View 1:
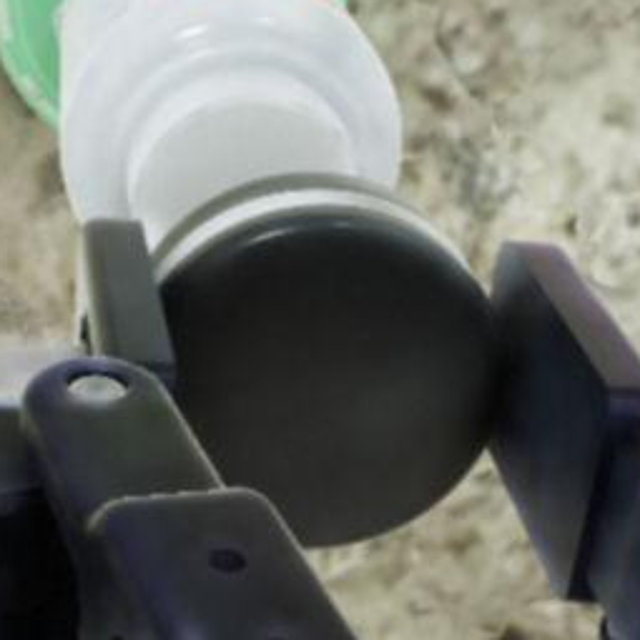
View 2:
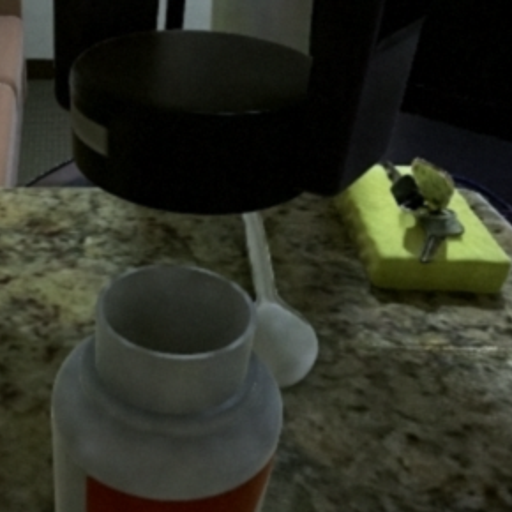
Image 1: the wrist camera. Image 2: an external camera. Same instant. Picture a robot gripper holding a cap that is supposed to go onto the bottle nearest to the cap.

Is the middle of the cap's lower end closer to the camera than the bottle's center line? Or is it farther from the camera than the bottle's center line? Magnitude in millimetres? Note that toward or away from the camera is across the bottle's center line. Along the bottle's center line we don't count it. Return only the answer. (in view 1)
3.0 mm farther
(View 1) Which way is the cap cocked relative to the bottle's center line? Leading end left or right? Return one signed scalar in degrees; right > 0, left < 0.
1
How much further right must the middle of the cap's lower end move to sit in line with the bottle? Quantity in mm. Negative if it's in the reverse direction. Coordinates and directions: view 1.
-0.8
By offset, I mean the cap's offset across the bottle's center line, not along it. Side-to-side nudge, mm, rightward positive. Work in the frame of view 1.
-0.8 mm
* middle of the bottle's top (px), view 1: (250, 209)
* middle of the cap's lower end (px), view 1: (299, 334)
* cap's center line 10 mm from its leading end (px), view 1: (312, 376)
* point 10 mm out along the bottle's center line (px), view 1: (259, 237)
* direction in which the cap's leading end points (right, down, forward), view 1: [-0.01, -0.38, 0.92]
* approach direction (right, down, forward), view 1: [-0.01, -0.36, 0.93]
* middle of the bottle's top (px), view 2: (176, 307)
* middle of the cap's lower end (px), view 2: (194, 155)
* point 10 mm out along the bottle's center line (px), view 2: (180, 264)
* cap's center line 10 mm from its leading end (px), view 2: (200, 94)
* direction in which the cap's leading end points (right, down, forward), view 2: [-0.03, 0.77, 0.64]
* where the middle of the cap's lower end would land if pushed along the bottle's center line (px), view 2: (177, 316)
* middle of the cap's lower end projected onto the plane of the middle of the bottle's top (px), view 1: (262, 227)
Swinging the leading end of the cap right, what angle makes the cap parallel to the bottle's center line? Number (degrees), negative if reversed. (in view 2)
-1
